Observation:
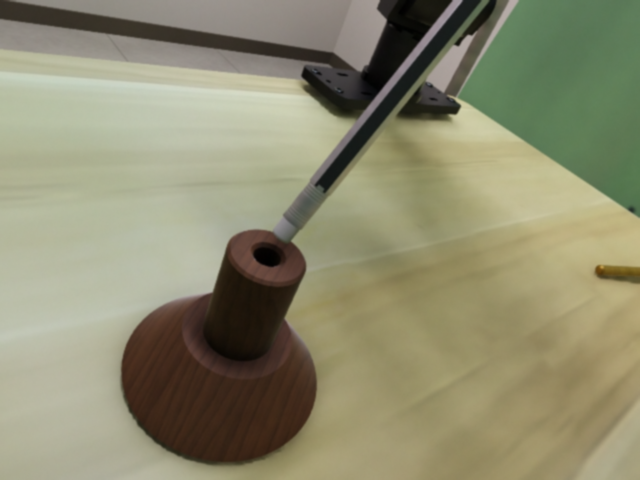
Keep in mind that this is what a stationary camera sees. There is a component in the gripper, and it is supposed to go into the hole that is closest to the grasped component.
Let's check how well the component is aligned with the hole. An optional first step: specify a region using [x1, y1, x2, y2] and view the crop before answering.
[220, 140, 360, 280]
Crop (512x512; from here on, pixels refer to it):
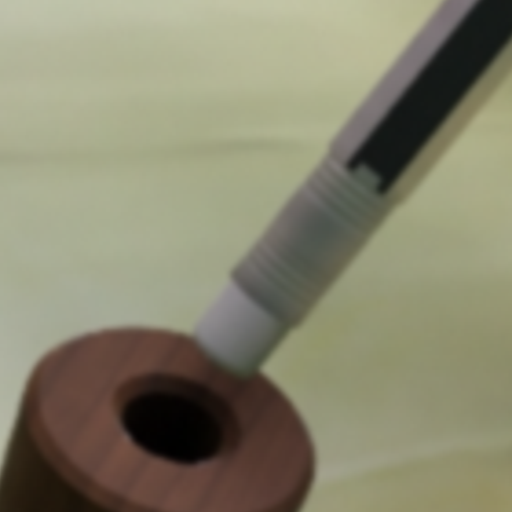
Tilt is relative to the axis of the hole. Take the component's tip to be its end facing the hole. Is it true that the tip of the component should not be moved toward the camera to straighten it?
Yes
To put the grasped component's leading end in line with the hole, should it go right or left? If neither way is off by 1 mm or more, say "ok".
left
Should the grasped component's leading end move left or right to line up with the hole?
left
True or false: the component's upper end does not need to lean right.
true
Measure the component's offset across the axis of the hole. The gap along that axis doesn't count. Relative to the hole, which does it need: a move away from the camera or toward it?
toward
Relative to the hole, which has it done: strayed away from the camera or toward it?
away
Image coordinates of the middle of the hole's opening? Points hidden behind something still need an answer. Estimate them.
[176, 417]
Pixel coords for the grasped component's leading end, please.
[217, 358]
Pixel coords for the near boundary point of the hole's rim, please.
[162, 453]
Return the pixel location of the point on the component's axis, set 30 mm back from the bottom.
[441, 81]
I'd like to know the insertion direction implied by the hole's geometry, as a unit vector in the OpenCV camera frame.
[-0.34, 0.75, 0.57]
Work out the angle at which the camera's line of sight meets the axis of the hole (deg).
51°
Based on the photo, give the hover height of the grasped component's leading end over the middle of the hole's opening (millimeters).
5.6 mm
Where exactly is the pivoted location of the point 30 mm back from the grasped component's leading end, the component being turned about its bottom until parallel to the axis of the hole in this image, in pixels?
[334, 58]
